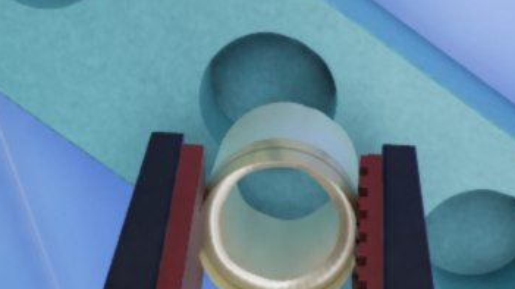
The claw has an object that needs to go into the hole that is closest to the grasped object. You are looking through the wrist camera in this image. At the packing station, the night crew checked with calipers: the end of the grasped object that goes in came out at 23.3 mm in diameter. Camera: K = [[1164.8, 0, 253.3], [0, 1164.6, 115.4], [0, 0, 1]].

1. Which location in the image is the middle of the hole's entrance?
(267, 99)
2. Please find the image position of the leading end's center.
(287, 169)
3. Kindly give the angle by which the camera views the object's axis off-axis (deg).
19.2
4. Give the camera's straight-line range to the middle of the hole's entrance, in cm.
20.1 cm
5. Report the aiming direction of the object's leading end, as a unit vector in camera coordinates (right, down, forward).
[0.07, -0.28, 0.96]
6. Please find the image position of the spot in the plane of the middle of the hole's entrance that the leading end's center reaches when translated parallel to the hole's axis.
(290, 148)
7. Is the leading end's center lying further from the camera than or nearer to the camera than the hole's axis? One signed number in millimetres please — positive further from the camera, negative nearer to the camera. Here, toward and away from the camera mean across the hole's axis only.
+7.8
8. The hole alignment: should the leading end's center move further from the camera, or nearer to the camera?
nearer
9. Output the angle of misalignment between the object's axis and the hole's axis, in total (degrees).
0.7
